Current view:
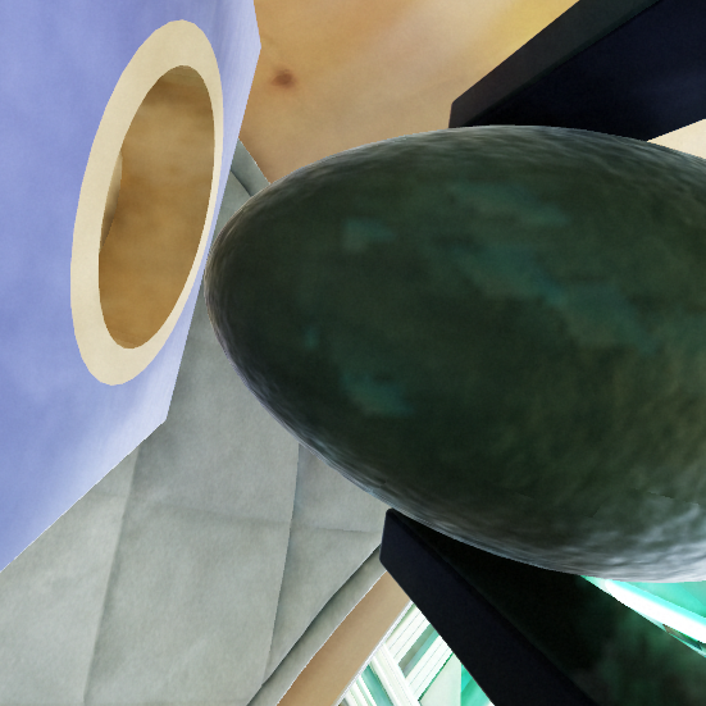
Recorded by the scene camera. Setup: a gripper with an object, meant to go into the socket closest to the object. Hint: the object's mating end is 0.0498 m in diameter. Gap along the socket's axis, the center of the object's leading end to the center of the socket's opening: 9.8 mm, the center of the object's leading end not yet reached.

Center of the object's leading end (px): (208, 263)
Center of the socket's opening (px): (171, 214)
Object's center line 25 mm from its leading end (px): (354, 297)
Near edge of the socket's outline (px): (108, 190)
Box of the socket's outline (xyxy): [98, 65, 214, 349]
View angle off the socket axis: 70.6°
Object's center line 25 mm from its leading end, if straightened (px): (354, 300)
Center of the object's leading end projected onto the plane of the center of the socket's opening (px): (156, 250)

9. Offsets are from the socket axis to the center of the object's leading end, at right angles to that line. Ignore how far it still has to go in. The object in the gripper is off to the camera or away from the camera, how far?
To the camera, 3 mm.

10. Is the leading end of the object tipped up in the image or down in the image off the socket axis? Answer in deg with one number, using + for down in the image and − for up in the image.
+1.1

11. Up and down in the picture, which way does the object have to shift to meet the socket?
Up

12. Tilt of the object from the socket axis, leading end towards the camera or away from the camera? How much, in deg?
0.8° towards
